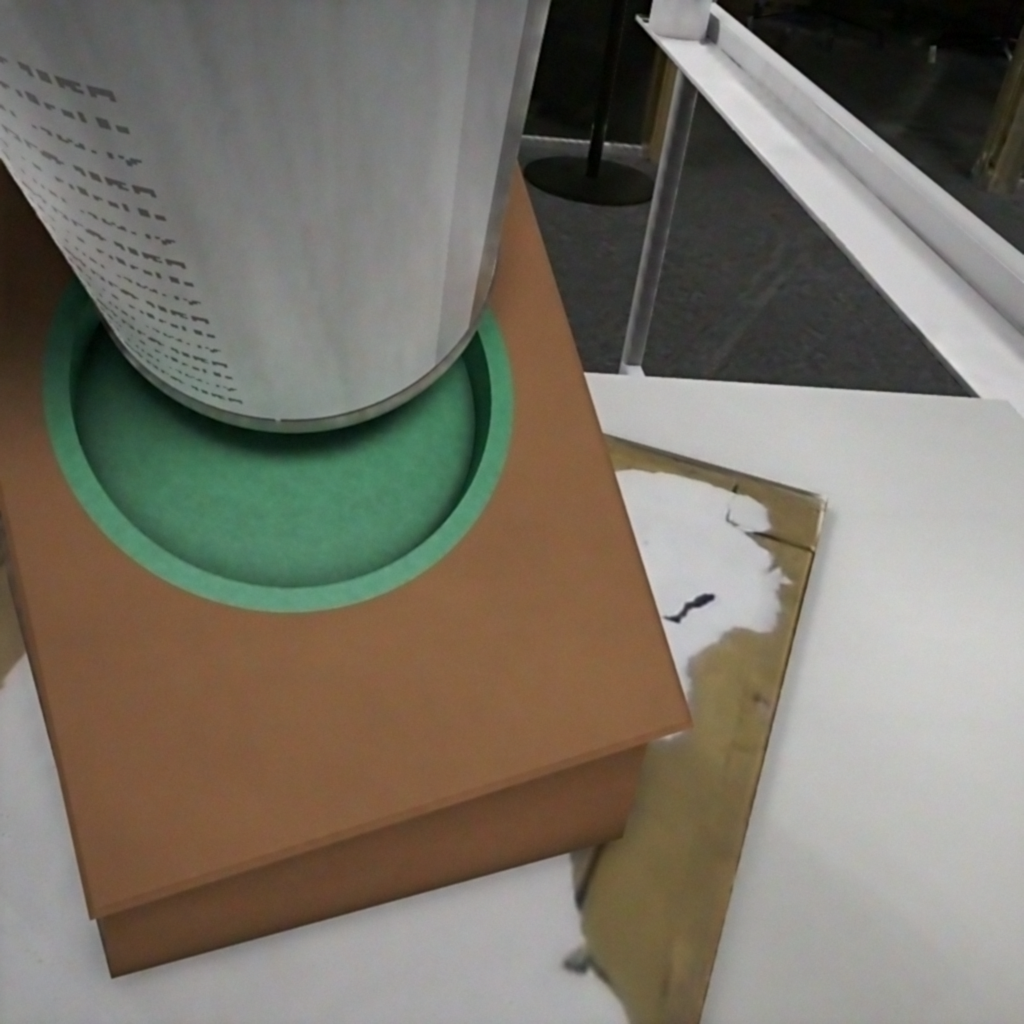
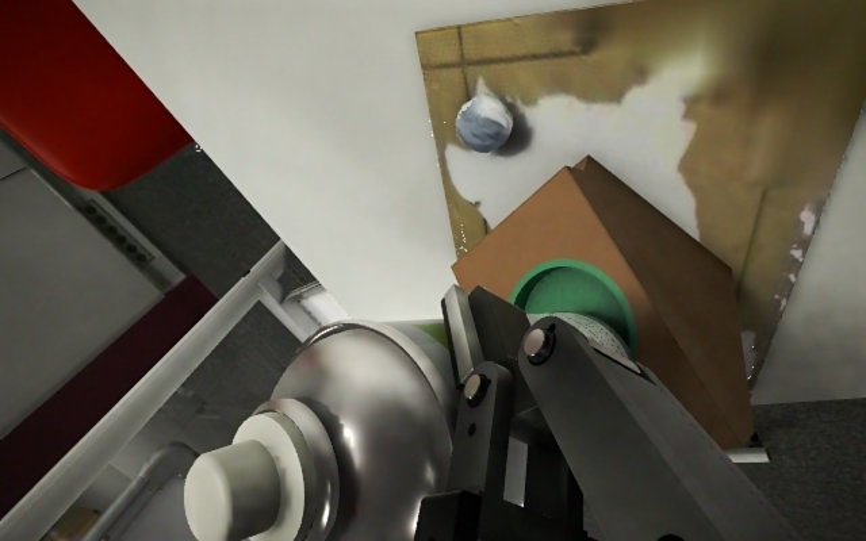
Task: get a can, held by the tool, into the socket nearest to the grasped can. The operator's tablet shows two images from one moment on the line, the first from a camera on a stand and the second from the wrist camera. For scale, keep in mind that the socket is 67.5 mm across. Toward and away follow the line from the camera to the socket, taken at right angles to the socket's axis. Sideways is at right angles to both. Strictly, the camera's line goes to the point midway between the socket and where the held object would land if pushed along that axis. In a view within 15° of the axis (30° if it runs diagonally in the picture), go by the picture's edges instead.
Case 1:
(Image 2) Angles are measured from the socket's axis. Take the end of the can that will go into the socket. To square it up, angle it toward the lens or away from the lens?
Toward the lens

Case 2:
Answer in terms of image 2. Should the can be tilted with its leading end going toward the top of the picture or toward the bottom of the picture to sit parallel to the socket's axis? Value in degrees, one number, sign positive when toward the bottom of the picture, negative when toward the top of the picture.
-1

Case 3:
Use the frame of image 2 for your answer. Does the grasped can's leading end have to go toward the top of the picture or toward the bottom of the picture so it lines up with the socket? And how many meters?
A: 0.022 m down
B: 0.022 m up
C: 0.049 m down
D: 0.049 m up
B
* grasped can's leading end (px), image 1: (295, 235)
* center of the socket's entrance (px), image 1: (290, 383)
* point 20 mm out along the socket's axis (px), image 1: (301, 336)
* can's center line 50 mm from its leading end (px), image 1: (259, 44)
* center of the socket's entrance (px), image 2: (563, 331)
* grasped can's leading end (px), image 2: (568, 377)
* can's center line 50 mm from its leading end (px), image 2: (522, 393)
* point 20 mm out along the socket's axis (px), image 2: (542, 336)
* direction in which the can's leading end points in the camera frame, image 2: [0.61, 0.05, 0.79]
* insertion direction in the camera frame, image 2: [0.72, -0.02, 0.70]
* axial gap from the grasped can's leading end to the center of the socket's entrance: 0.008 m
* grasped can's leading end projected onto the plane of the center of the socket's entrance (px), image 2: (576, 375)
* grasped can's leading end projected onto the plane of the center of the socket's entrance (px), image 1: (291, 256)
